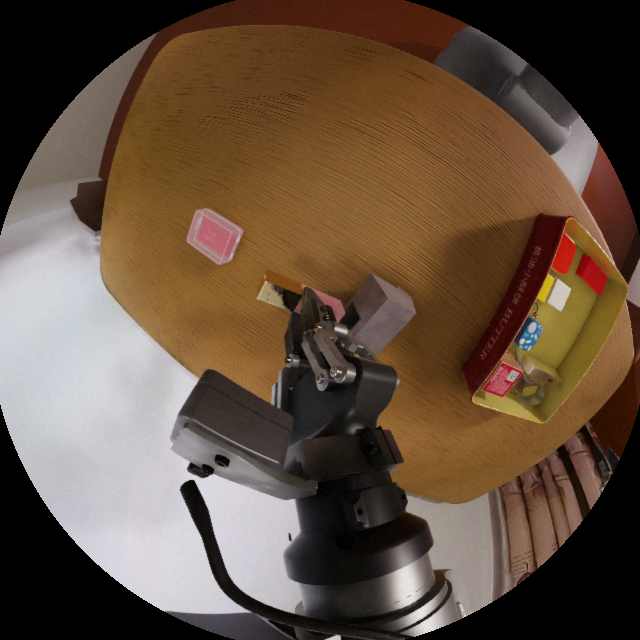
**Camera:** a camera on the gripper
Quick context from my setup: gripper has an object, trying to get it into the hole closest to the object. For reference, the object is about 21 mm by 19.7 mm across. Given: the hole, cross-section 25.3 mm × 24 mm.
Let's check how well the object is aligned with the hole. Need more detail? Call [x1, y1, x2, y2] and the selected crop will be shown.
[230, 250, 370, 390]
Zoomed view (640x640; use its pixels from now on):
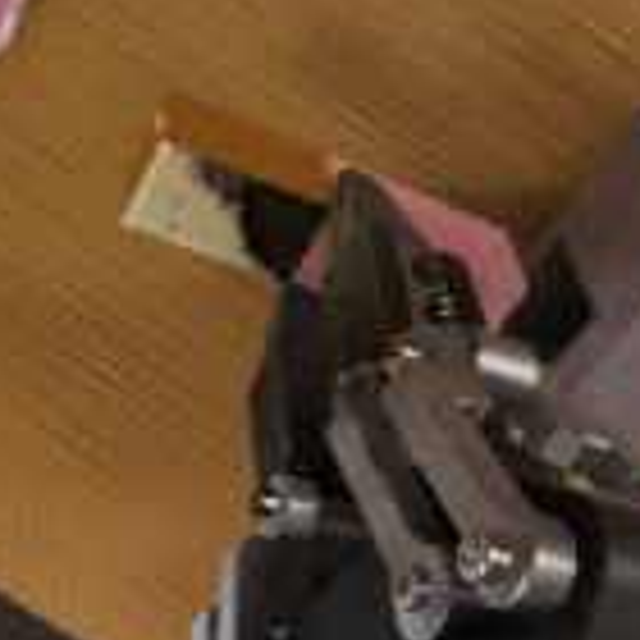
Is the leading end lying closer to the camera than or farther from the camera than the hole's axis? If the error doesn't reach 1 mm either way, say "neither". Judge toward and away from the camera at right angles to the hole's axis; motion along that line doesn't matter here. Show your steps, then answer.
Leading end at [493, 292], hole at [543, 315]
Gap along the axis ≈ 9.4 mm
Pushed straight in, it lands at [527, 305]
Its miss has a component of 18.6 px farther from the camera
Scale that way ≈ 2.53 px/mm
Offset = 18.6 / 2.53 = 7.4 mm
=> farther
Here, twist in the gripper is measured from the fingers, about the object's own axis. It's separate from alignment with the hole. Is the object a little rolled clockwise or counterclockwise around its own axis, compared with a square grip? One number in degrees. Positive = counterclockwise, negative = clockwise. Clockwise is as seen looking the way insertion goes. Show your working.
Across its leading end, its midline runs from [468, 323] to [519, 259]
Square in the fingers, that would run from [468, 323] to [519, 259]
So it's rolled about 0°
=> 0
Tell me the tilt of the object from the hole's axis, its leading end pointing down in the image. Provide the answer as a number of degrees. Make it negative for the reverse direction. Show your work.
Leading end at [493, 292]
50 mm back along its center line: [287, 209]
If it were straight, that would be at [286, 213]
The difference has a component of 3.5 px up in the image
At about 5.13 px/mm, that's 3.5 / 5.13 = 0.7 mm
Its rear end leans asin(0.7 / 50) = 1° that way, so its leading end points down in the image
=> 1
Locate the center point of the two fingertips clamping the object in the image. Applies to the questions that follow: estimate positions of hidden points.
[327, 212]
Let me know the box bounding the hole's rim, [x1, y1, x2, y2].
[498, 239, 594, 394]
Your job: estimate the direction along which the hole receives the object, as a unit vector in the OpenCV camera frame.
[0.84, 0.30, 0.46]
